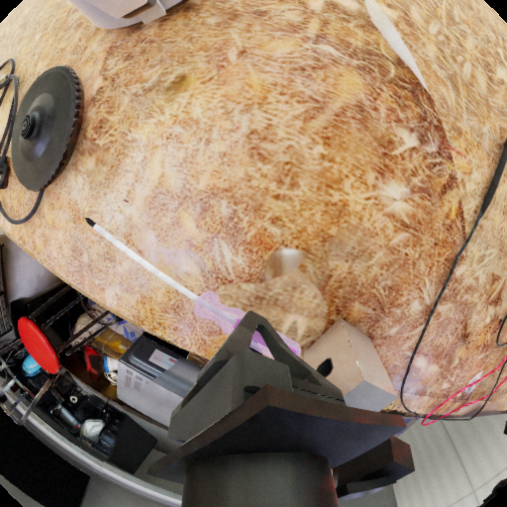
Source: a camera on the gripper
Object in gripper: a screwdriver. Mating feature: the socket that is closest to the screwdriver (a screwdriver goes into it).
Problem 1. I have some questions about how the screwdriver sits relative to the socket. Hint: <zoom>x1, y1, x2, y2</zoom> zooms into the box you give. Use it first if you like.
<zoom>260, 320, 380, 440</zoom>
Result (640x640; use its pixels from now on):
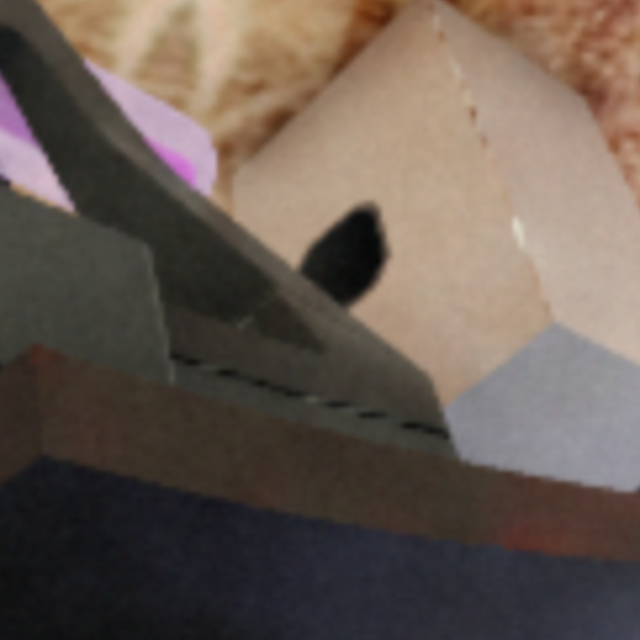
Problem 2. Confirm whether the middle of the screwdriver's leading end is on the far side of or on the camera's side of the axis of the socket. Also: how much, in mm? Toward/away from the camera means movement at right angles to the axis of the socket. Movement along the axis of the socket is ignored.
13.0 mm to the camera's side
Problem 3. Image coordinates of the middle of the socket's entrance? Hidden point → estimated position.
(340, 265)
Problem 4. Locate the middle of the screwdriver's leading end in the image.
(188, 194)
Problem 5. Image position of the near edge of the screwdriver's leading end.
(212, 207)
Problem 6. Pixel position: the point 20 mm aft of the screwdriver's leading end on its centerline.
(69, 131)
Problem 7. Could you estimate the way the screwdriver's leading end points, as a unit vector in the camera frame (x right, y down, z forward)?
[0.83, 0.55, 0.11]
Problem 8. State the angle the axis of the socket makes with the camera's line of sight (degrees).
55.5
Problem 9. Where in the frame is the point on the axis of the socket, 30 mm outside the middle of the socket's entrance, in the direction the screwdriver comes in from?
(194, 185)
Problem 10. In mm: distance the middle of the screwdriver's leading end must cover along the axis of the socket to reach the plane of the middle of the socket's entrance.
36.7 mm
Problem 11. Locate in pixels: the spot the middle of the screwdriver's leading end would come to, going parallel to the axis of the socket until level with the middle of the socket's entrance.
(378, 297)
